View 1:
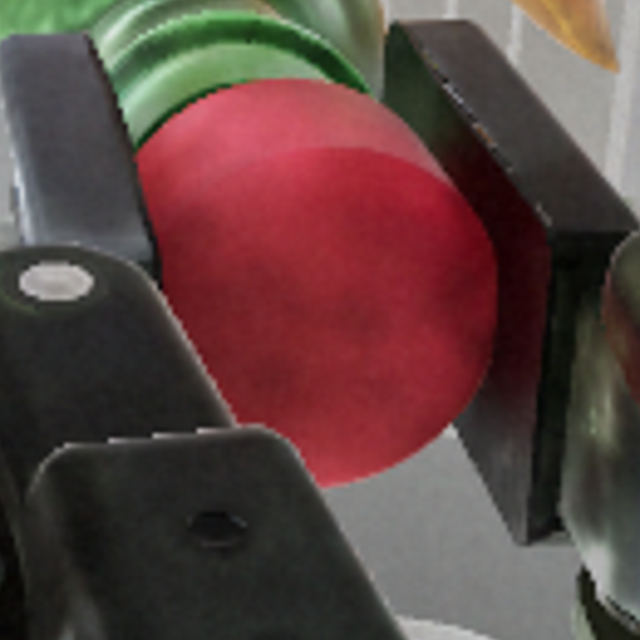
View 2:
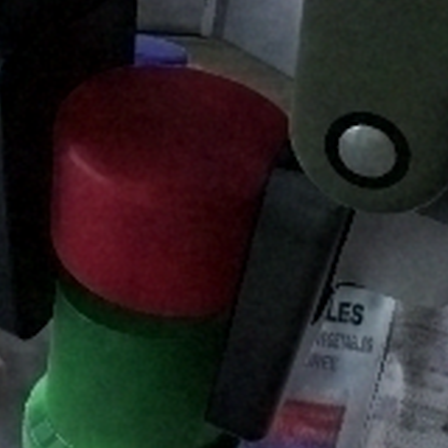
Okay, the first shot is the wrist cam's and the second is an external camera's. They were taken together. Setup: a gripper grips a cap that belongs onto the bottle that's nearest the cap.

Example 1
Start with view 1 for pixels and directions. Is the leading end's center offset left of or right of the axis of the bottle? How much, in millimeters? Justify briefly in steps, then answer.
Leading end at (273, 239), bottle at (258, 225)
Gap along the axis ≈ 6.2 mm
Pushed straight on, it lands at (263, 221)
Its miss has a component of 4.8 px right
Scale that way ≈ 14.07 px/mm
Offset = 4.8 / 14.07 = 0.3 mm
=> 0.3 mm right
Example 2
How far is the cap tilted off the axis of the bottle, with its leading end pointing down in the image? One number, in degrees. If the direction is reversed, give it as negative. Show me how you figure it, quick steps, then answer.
Leading end at (273, 239)
10 mm back along its center line: (309, 303)
If it were straight, that would be at (292, 271)
The difference has a component of 32.5 px down in the image
At about 15.27 px/mm, that's 32.5 / 15.27 = 2.1 mm
Its tail end leans asin(2.1 / 10) = 12° that way, so its leading end points up in the image
=> -12
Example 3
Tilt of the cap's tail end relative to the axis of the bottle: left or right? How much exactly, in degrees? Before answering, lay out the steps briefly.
Leading end at (273, 239)
10 mm back along its center line: (309, 303)
If it were straight, that would be at (292, 271)
The difference has a component of 18.3 px right
At about 15.61 px/mm, that's 18.3 / 15.61 = 1.2 mm
Its tail end leans asin(1.2 / 10) = 7° that way, so its leading end points left
=> 7° right
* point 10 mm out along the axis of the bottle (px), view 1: (275, 255)
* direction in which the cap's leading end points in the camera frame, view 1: [-0.07, -0.28, 0.96]
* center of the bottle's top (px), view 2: (159, 281)
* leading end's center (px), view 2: (171, 232)
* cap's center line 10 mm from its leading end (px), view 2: (185, 159)
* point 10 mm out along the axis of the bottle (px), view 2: (171, 201)
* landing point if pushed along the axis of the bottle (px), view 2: (163, 281)
